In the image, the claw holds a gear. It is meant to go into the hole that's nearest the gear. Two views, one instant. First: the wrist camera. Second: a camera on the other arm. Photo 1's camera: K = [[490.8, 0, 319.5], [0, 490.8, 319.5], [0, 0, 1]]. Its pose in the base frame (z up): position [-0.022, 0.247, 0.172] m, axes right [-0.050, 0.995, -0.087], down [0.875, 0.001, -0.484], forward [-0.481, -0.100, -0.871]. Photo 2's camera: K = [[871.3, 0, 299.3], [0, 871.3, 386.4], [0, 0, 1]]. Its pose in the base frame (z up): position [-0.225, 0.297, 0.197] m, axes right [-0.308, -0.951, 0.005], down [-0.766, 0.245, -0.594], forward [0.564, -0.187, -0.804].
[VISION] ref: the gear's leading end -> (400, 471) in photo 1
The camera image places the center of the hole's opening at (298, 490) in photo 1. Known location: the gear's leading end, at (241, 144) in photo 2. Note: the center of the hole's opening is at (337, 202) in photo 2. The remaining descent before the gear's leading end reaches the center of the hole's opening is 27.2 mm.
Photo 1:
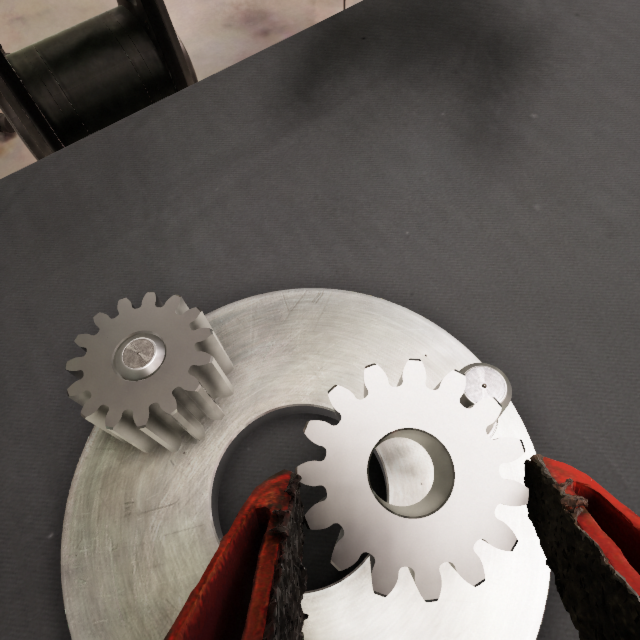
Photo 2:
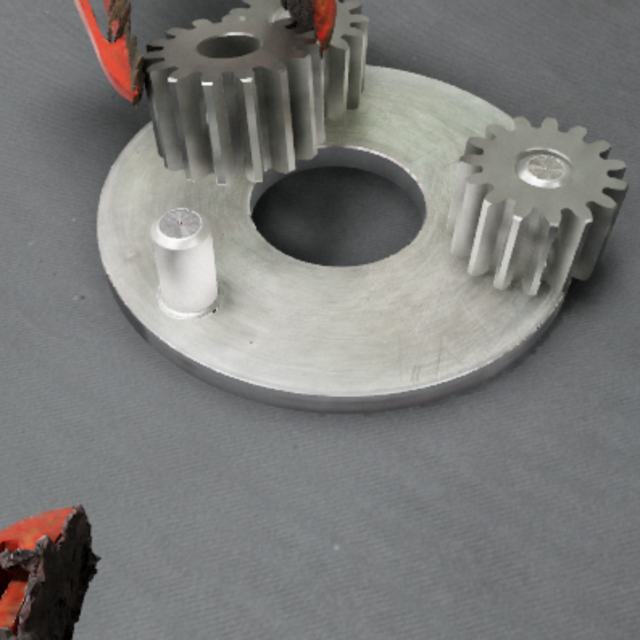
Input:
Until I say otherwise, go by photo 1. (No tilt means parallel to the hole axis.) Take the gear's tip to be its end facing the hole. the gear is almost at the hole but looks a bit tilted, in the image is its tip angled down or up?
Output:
its tip is angled up.

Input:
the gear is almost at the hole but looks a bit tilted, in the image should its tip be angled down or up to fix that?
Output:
its tip should be angled down.

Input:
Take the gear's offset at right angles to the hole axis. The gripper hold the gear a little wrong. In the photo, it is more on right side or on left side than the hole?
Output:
Right side

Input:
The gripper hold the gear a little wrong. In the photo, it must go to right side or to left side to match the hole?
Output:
Left side

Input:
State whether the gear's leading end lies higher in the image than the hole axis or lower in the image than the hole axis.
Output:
Lower

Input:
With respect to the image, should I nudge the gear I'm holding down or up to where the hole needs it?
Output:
up
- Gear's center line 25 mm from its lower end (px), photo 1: (410, 472)
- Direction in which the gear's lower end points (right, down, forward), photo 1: [0.08, 0.29, 0.95]
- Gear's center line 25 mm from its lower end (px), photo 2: (229, 46)
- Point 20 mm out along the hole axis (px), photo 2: (340, 145)
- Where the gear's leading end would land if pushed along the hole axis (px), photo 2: (246, 223)
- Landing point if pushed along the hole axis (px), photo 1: (395, 492)

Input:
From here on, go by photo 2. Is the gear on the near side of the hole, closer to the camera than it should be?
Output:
Yes

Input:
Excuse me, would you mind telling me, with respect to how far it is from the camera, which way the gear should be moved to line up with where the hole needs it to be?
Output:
Farther from the camera
